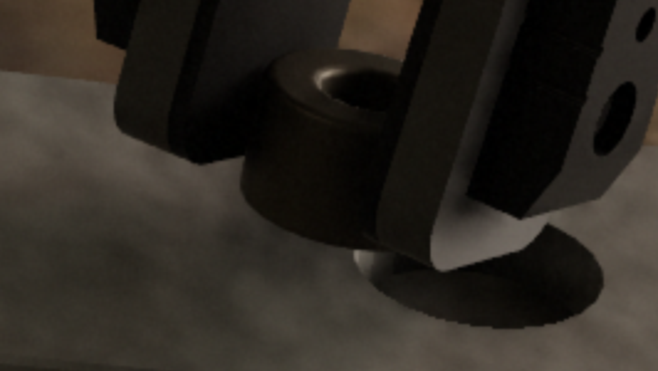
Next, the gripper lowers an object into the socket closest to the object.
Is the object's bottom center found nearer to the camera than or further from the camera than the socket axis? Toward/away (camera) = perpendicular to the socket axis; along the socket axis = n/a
nearer
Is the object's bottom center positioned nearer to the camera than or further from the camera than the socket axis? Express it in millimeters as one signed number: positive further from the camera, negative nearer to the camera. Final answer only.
-2.1
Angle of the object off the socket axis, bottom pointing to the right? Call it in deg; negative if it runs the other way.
-3.9
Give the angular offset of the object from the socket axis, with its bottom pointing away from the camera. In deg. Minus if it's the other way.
-5.1
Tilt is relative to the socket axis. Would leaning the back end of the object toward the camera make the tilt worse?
No
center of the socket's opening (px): [479, 264]
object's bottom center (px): [342, 208]
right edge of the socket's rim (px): [604, 283]
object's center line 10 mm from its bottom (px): [368, 96]
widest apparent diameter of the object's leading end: 213 px
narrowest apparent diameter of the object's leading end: 83 px
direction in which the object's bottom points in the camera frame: [-0.27, 0.91, 0.32]
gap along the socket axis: 4.4 mm
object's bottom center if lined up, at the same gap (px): [487, 217]
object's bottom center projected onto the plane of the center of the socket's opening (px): [335, 255]
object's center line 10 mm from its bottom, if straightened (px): [358, 99]
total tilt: 6.5 degrees
